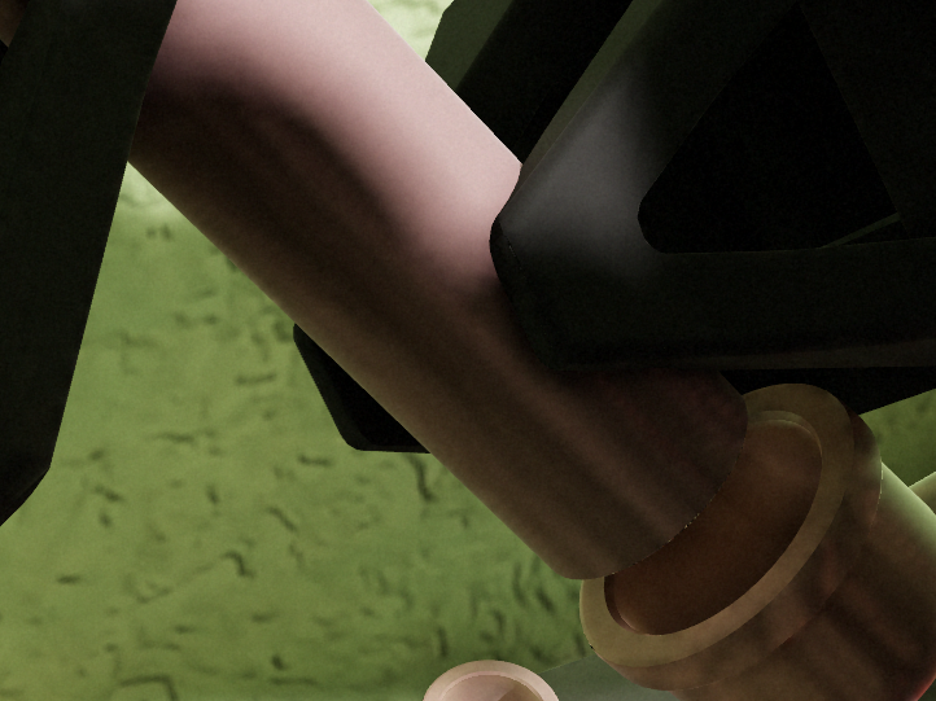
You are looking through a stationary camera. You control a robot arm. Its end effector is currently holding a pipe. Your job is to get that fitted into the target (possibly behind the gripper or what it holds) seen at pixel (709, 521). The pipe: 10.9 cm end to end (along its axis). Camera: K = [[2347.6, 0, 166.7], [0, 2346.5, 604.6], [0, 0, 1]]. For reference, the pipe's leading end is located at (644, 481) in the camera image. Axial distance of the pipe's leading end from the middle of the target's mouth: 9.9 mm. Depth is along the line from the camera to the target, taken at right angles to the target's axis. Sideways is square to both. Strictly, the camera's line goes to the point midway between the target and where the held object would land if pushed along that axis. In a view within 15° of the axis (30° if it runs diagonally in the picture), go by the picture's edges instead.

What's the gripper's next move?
Tilt the pipe's rear end 4° down in the image, pivoting on its leading end. Move the pipe 1.3 mm up in the image and 1.5 mm away from the camera. Then guide it straight in.
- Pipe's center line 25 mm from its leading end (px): (486, 323)
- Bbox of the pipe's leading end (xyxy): [545, 384, 749, 581]
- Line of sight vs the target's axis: 58°
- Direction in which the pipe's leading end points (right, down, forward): [0.70, 0.61, 0.38]
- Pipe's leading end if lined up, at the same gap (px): (647, 467)
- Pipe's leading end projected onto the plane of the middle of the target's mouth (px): (706, 535)
